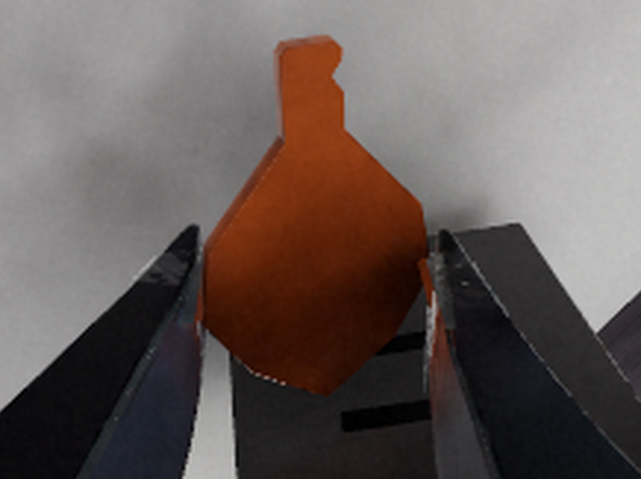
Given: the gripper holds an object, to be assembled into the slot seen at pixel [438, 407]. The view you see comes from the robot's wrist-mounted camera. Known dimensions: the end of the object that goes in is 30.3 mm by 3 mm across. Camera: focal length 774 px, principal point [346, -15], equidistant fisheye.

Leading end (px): [325, 391]
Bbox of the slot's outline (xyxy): [336, 379, 537, 433]
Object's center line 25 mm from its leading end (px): [317, 265]
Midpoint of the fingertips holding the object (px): [320, 255]
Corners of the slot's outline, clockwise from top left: [336, 412], [527, 379], [537, 398], [341, 433]
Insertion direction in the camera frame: [0.03, 0.96, 0.26]
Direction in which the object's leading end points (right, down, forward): [0.03, 0.96, 0.27]
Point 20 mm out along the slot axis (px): [442, 315]
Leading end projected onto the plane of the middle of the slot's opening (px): [327, 419]
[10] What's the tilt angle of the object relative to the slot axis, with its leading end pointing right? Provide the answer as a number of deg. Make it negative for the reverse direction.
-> -1
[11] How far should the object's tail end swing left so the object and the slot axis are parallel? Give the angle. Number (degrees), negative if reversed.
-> 1
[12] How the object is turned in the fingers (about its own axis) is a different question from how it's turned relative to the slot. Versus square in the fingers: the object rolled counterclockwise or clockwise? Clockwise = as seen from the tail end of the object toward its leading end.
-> Counterclockwise
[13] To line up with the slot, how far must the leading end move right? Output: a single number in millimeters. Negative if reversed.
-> 17.6
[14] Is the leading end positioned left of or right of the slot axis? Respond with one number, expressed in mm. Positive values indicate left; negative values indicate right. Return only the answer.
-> 17.6
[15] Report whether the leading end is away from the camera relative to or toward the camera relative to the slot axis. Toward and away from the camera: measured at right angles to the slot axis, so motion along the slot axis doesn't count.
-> Toward
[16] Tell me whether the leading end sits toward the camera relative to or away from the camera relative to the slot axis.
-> Toward
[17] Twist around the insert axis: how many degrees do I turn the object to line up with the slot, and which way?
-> 12°, clockwise
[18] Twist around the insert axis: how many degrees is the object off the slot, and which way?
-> 12°, counterclockwise
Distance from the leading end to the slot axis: 17.7 mm
